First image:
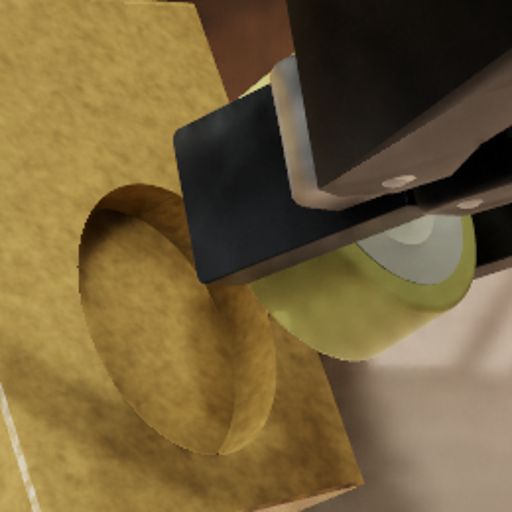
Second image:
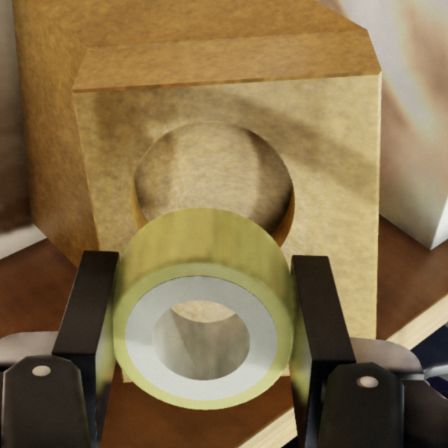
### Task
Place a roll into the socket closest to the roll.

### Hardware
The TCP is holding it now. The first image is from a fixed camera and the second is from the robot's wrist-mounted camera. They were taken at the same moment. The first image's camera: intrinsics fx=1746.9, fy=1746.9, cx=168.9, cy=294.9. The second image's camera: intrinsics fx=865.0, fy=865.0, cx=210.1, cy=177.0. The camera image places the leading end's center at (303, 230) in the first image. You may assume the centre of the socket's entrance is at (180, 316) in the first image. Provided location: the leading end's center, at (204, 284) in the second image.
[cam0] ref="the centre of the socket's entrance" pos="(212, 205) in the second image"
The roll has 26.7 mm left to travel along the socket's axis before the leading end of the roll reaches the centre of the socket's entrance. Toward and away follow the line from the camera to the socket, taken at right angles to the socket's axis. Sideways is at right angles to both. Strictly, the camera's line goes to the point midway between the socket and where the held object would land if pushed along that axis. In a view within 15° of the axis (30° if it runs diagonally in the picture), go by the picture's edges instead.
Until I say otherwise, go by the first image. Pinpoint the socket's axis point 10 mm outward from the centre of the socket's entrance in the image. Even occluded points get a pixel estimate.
(224, 292)

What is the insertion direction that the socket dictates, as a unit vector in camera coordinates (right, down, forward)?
[-0.64, 0.37, 0.67]

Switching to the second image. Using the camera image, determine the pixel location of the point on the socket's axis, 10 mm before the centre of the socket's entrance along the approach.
(211, 228)

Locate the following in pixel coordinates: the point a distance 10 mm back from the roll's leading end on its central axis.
(203, 318)

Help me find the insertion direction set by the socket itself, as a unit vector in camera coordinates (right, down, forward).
[0.03, -0.51, 0.86]

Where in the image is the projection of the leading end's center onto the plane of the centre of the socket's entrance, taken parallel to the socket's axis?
(208, 214)

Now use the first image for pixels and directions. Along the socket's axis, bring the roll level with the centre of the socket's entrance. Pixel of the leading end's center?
(180, 300)

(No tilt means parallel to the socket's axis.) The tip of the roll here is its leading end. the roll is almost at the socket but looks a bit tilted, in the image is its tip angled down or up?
its tip is angled down.

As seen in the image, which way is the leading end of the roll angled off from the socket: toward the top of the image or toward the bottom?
bottom

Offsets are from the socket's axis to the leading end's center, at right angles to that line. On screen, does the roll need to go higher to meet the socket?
No

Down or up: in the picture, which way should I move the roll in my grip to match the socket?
down

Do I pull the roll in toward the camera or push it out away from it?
Pull it in toward the camera, 1.8 mm.
